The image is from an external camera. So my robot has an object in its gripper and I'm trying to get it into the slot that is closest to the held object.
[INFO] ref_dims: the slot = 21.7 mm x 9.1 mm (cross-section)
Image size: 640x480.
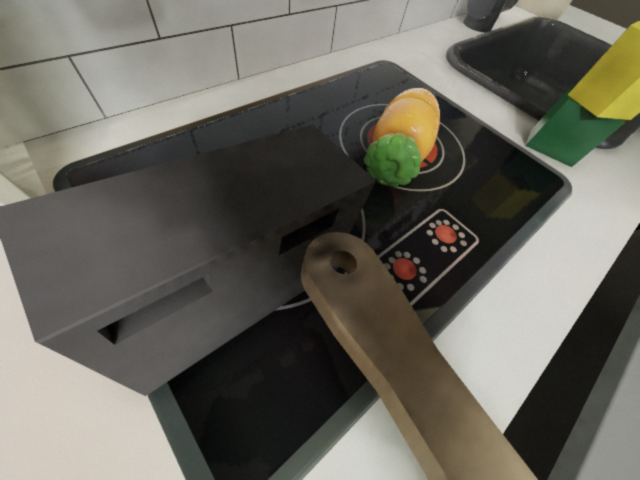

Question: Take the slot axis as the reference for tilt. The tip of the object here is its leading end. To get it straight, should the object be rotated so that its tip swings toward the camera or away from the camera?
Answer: Toward the camera
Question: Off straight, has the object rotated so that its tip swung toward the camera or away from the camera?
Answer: Away from the camera
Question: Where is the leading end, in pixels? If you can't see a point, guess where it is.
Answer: [321, 242]
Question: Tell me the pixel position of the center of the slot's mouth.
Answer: [309, 231]
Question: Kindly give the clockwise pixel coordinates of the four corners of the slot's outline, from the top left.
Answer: [281, 237], [339, 207], [332, 226], [278, 255]
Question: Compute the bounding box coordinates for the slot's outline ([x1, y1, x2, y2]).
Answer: [278, 207, 339, 255]
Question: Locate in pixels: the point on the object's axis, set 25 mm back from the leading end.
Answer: [370, 317]
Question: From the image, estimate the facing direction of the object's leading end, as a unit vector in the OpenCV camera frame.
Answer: [-0.49, -0.74, 0.47]
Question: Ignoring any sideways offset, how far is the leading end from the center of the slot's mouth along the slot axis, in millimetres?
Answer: 5.1 mm
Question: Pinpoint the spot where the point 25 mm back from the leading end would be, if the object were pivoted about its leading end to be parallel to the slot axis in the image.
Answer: [382, 309]
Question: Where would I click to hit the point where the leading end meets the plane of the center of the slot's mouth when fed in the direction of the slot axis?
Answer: [310, 230]
